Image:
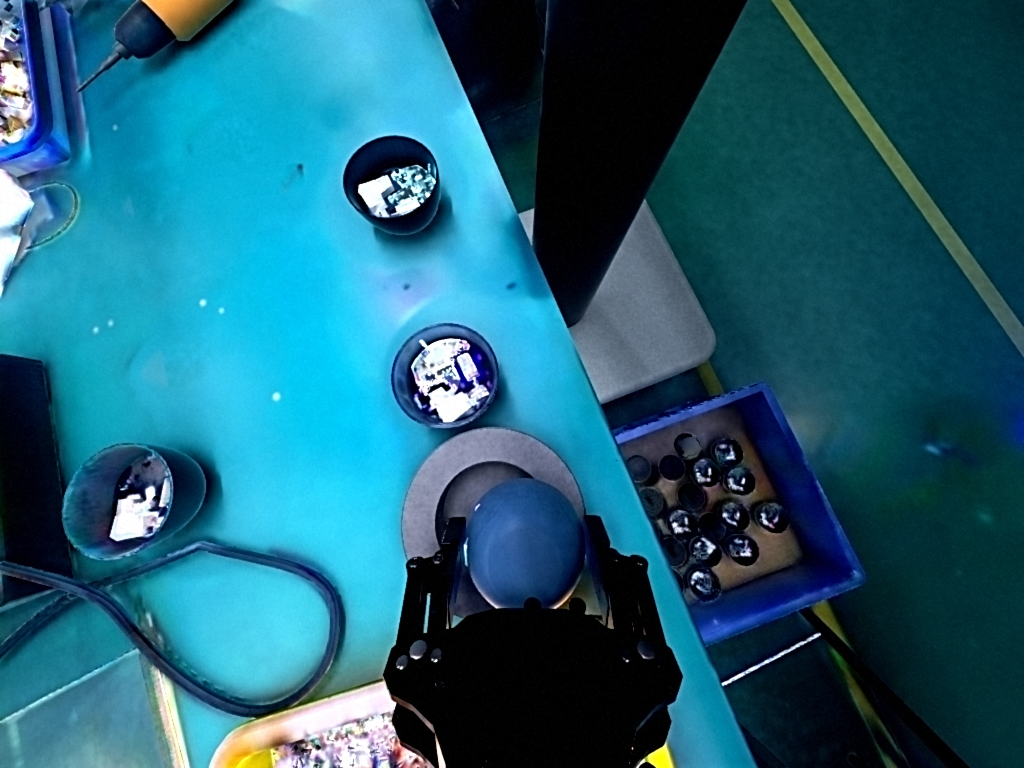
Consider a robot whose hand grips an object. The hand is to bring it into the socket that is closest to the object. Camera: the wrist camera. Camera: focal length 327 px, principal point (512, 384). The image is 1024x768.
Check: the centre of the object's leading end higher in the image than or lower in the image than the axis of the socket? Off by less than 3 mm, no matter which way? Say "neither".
lower
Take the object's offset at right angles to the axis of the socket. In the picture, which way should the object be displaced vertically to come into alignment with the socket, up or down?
Up
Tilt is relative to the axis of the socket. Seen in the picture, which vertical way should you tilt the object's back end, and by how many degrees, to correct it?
Up, 4°
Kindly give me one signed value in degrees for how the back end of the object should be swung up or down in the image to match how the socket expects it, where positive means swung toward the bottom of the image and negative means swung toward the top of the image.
-4°
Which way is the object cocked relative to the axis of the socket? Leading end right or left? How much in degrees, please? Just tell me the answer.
left, 1°
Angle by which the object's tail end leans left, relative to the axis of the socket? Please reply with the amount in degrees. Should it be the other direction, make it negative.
-1
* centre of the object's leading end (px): (524, 537)
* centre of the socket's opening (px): (493, 521)
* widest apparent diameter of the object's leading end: 122 px
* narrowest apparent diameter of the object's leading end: 117 px
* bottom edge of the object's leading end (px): (524, 600)
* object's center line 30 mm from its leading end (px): (526, 563)
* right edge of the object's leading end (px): (583, 538)
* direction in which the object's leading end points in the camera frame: [0.01, 0.10, 0.99]
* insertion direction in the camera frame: [0.03, 0.17, 0.98]
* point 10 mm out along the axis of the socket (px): (491, 525)
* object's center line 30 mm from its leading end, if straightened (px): (525, 557)
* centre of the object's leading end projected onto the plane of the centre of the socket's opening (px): (524, 535)
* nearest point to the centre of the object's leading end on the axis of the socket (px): (492, 523)
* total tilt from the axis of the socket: 4°
